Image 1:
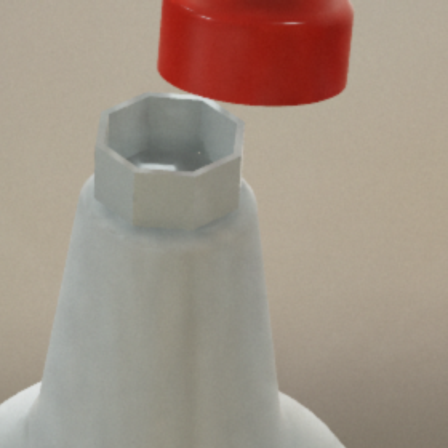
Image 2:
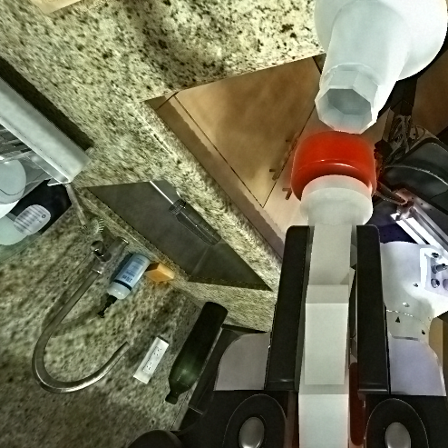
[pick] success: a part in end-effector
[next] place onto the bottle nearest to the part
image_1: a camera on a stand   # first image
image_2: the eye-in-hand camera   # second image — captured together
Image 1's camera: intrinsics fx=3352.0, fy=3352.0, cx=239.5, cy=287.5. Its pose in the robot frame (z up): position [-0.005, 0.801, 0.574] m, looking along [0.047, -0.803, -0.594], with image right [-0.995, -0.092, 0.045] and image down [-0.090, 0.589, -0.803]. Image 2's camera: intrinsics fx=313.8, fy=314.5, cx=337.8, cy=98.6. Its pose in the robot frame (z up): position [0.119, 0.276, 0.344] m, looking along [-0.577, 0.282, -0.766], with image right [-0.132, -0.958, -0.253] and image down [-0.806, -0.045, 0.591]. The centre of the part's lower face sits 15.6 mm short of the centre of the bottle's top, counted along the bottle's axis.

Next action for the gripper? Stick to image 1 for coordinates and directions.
Tilt the part's tail end 14° towards the camera, pivoting on its leading end. Shift the part 14 mm left and 4 mm away from the camera. Then guide it straight on.
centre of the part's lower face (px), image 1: [252, 73]
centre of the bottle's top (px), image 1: [170, 133]
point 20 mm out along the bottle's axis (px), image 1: [174, 37]
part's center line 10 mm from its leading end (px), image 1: [256, 18]
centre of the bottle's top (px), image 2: [344, 110]
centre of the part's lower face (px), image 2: [334, 160]
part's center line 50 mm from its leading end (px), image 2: [330, 291]
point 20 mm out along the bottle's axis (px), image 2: [332, 143]
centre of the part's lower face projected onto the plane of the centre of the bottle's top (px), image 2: [343, 134]
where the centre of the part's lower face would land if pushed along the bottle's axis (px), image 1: [247, 148]
